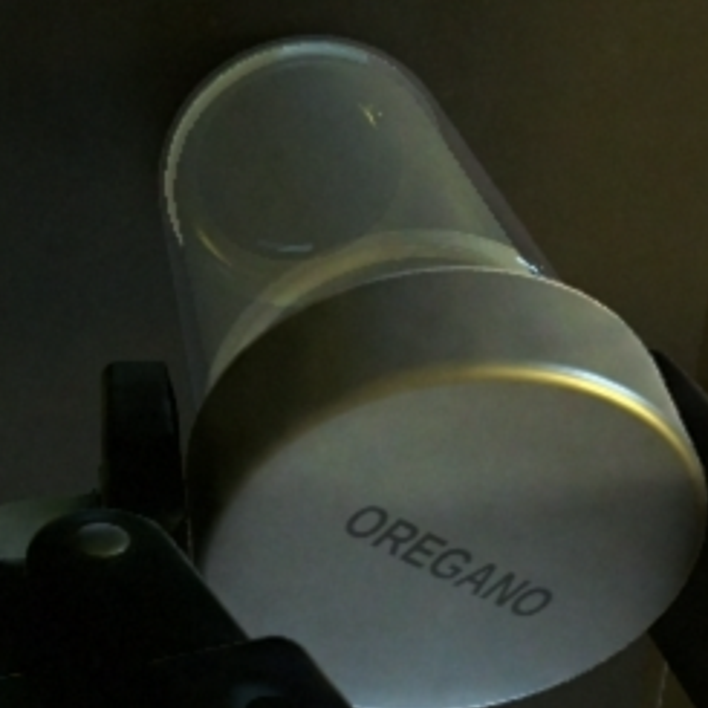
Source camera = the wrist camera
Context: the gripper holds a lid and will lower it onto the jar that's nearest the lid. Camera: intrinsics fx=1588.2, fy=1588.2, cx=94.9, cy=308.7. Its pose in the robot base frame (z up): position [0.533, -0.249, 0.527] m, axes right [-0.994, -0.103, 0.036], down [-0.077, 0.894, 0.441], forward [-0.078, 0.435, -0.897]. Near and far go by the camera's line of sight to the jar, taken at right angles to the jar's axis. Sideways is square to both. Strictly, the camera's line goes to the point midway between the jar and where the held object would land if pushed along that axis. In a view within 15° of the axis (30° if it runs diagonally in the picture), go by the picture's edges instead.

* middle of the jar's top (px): (406, 423)
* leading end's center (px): (421, 452)
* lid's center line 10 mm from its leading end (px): (442, 530)
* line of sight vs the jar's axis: 33°
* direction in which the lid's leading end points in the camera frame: [-0.02, -0.63, 0.78]
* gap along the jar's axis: 20.4 mm
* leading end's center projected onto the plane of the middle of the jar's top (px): (379, 351)
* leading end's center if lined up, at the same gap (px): (451, 530)
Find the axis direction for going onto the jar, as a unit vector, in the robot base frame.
[0.00, 0.00, -1.00]
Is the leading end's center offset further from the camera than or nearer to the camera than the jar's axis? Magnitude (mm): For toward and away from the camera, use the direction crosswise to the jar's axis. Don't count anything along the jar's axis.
nearer, 9.6 mm
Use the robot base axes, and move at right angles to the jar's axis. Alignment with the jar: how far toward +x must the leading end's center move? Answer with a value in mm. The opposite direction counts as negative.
-4.6
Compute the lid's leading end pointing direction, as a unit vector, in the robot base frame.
[0.01, -0.22, -0.98]
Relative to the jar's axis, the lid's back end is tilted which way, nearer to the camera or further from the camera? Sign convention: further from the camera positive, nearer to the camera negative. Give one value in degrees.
11
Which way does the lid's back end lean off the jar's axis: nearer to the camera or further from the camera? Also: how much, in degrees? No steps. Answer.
further, 11°
